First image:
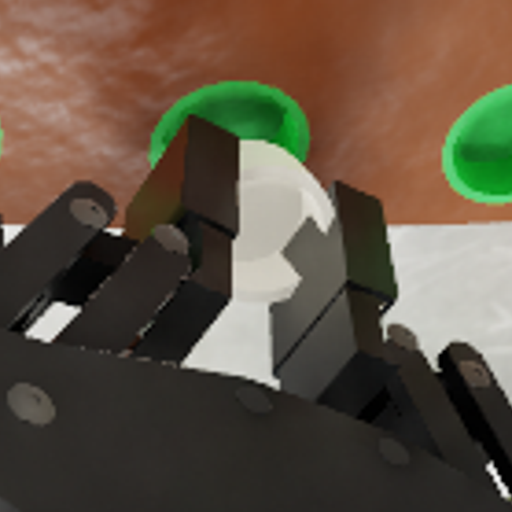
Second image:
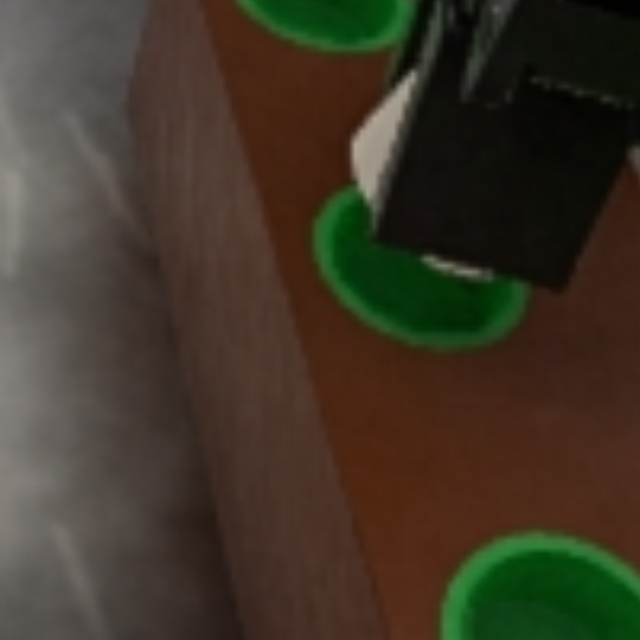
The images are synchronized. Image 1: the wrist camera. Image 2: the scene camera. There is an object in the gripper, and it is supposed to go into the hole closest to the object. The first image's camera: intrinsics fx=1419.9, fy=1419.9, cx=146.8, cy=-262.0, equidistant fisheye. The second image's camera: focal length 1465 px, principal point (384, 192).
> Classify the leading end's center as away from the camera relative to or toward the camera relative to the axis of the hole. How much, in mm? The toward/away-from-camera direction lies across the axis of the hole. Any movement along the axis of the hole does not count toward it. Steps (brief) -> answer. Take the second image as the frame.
The second image: leading end at (423, 206), hole at (422, 259)
The first image: leading end at (243, 204), hole at (229, 147)
Let g be the gap along the axis, d the offset away from the second image's camera, and s the offset to the right in the second image
s ≈ -2.1 mm
In the second image it looks 4.6 mm out along the axis: 0.73 g + 0.69 d + 0.01 s = 4.6
In the first image it looks 8.0 mm out along the axis: 0.62 g - 0.64 d - 0.45 s = 8.0
Solving: g = 8.7 mm, d = -2.6 mm
Answer: 2.6 mm toward

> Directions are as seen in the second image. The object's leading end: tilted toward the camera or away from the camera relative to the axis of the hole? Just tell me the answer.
toward

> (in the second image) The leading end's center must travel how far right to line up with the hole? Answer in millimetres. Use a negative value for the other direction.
2.1

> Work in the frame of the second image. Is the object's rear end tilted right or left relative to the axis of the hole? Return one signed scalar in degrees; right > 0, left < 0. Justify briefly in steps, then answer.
Leading end at (423, 206)
10 mm back along its center line: (491, 136)
If it were straight, that would be at (458, 131)
The difference has a component of 32.6 px right
At about 10.94 px/mm, that's 32.6 / 10.94 = 3.0 mm
Its rear end leans asin(3.0 / 10) = 17° that way, so its leading end points left
Answer: 17
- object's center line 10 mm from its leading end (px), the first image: (258, 226)
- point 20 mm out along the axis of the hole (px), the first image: (255, 239)
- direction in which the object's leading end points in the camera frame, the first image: [-0.12, 0.03, 0.99]
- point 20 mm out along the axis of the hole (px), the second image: (490, 115)
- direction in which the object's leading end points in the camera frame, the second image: [-0.61, 0.65, 0.45]
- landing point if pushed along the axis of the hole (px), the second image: (396, 266)
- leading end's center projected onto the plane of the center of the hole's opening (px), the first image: (233, 165)

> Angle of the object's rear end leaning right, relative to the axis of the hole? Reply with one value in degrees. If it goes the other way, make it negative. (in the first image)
6
